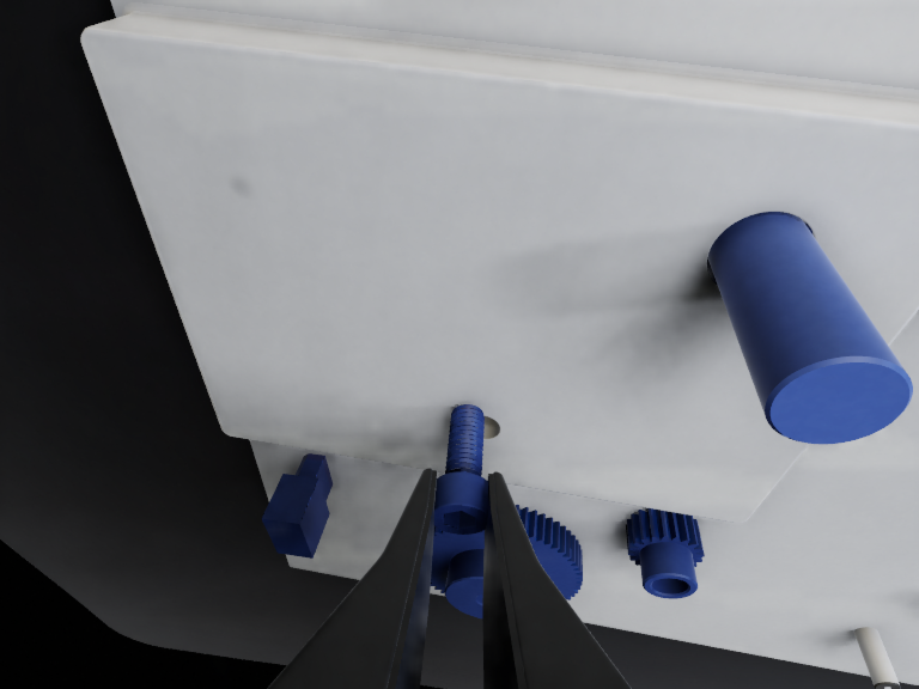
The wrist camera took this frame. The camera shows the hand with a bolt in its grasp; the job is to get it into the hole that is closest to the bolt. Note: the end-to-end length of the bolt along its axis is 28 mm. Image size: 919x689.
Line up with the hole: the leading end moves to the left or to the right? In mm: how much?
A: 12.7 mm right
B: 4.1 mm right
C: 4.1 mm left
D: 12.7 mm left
B
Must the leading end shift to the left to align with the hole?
No
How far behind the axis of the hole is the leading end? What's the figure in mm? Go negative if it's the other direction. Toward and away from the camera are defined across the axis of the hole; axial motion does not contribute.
-5.2
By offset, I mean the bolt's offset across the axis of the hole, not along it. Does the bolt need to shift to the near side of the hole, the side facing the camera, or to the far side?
far
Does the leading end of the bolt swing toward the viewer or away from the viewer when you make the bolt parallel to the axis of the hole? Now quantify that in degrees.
Away, 2 degrees
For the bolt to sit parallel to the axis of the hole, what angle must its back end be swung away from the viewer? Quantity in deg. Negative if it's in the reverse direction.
-2
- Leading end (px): x=467, y=415
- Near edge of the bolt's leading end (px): x=469, y=404
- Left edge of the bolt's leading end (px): x=451, y=413
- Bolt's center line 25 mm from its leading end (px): x=461, y=507
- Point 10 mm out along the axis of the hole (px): x=477, y=459
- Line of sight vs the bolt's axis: 52 degrees
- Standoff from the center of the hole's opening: 1.1 mm
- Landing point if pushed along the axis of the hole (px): x=468, y=411
